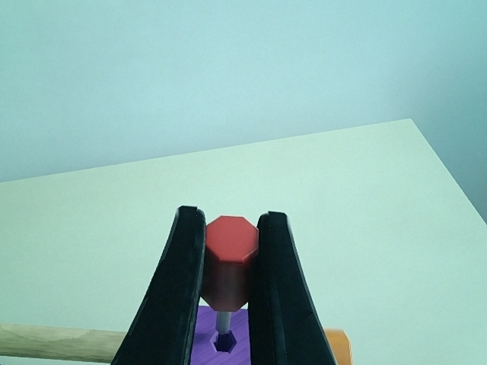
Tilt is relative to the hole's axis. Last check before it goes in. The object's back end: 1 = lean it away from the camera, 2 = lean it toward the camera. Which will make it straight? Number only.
2

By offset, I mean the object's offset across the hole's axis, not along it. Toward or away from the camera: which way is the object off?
Away from the camera

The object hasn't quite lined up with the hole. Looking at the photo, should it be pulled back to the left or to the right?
It should be pulled back to the right.

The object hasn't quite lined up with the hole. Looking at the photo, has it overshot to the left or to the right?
It has overshot to the left.

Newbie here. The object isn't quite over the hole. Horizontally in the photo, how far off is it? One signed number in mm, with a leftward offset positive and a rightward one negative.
+1 mm
